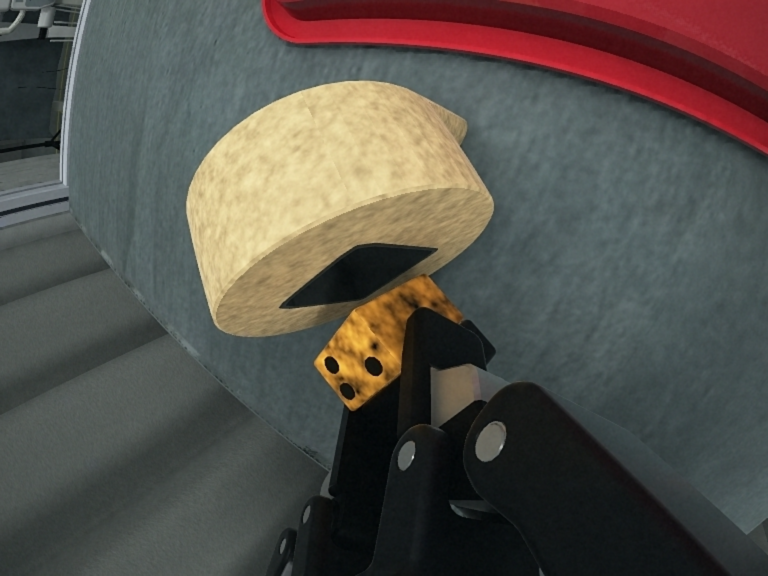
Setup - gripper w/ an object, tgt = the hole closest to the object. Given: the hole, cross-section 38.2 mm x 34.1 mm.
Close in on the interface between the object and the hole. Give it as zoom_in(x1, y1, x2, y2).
zoom_in(240, 170, 530, 460)
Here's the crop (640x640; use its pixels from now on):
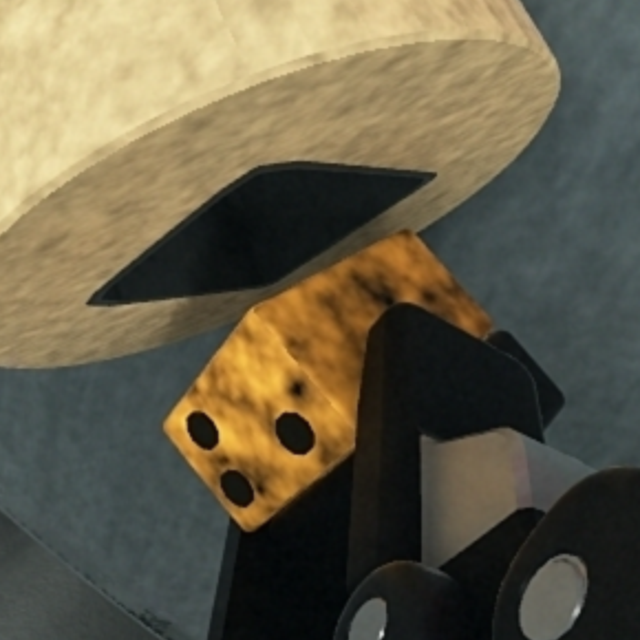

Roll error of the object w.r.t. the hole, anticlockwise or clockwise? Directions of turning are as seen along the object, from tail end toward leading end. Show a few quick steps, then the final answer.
Across its leading end, its midline runs from x=240, y=377 to x=339, y=258
Matched to the hole, that would run from x=229, y=383 to x=350, y=253
So it's rolled about 11° anticlockwise
=> Anticlockwise

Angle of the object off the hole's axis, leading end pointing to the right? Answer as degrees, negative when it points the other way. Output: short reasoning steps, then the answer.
Leading end at x=285, y=323
10 mm back along its center line: x=334, y=381
If it were straight, that would be at x=316, y=393
The difference has a component of 21.2 px to the right
At about 7.76 px/mm, that's 21.2 / 7.76 = 2.7 mm
Its tail end leans asin(2.7 / 10) = 16° that way, so its leading end points to the left
=> -16

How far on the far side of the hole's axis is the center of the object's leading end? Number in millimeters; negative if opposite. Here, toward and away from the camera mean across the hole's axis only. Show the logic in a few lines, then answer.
Leading end at x=285, y=323, hole at x=266, y=238
Gap along the axis ≈ 12.1 mm
Pushed straight in, it lands at x=249, y=241
Its miss has a component of 3.2 px nearer to the camera
Scale that way ≈ 2.09 px/mm
Offset = 3.2 / 2.09 = 1.5 mm
=> -1.5

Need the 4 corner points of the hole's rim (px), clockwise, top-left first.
x=89, y=304, x=262, y=166, x=428, y=178, x=269, y=283

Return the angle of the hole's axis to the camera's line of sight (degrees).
74 degrees

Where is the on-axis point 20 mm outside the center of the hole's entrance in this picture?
x=326, y=372

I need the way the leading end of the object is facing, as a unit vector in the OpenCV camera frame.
[-0.64, -0.74, 0.21]

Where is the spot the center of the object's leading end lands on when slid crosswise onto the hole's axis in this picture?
x=302, y=318

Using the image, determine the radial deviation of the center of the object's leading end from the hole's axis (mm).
2.7 mm

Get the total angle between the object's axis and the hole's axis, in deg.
16 degrees
